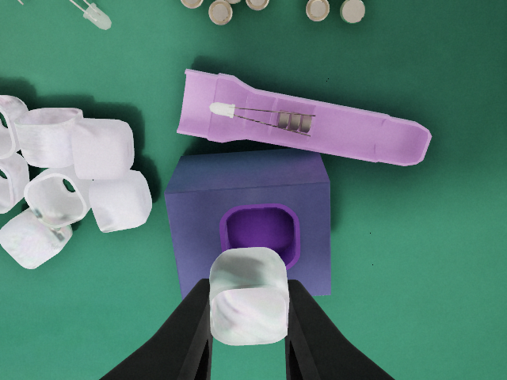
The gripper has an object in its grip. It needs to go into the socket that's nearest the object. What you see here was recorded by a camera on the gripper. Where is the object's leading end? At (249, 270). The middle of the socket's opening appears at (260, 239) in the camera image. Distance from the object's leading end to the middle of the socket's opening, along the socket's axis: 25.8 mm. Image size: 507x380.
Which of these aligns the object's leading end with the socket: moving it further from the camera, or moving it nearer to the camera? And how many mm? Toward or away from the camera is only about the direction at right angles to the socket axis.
5.5 mm further

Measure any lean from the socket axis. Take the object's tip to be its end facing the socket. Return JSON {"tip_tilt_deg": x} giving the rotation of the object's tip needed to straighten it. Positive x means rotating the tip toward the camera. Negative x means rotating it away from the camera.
{"tip_tilt_deg": -7}

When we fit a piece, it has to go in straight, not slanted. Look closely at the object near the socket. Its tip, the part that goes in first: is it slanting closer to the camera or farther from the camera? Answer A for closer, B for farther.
A

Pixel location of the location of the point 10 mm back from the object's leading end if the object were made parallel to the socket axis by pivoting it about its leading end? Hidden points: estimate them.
(248, 293)

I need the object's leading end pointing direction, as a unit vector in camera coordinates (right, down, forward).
[0.00, -0.51, 0.86]

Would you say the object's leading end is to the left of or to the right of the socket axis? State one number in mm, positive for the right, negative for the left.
-3.1

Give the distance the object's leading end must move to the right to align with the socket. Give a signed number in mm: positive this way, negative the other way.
3.1

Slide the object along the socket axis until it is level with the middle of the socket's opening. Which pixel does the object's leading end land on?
(250, 224)
